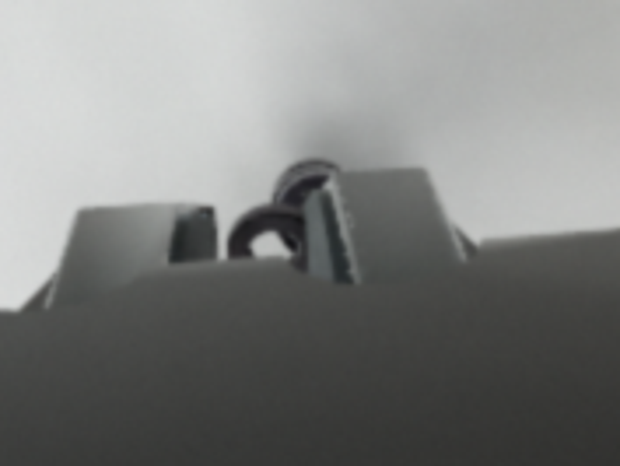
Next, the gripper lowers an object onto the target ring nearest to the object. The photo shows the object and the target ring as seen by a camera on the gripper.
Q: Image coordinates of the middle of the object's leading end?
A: (274, 241)
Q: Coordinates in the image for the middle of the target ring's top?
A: (321, 219)
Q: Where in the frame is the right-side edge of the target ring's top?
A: (367, 216)
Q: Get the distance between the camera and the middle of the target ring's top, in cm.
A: 12.1 cm
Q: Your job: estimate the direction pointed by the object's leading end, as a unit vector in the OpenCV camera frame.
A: [-0.02, -0.52, 0.85]
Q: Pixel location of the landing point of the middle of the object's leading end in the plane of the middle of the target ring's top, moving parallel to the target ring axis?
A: (274, 231)
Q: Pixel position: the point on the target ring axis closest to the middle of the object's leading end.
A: (322, 230)
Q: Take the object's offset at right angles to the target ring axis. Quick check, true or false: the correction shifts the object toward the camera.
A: True
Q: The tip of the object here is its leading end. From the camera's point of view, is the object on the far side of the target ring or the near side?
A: The far side
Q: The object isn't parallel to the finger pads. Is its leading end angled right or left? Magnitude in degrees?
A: Unclear from this view: somewhere between 7 degrees left and 31 degrees right. I'd look again from closer, or from another side.
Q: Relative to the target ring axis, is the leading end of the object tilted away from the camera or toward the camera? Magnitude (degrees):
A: Hard to tell from this view: probably between 21 degrees toward and 7 degrees away. A closer look or another angle would help.
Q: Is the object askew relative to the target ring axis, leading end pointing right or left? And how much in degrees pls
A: Can't tell exactly from this view: probably between 22 degrees left and 6 degrees right. A closer look or another angle would help.
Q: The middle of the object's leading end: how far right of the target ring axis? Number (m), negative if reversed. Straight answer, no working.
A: -0.0049
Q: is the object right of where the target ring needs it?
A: no
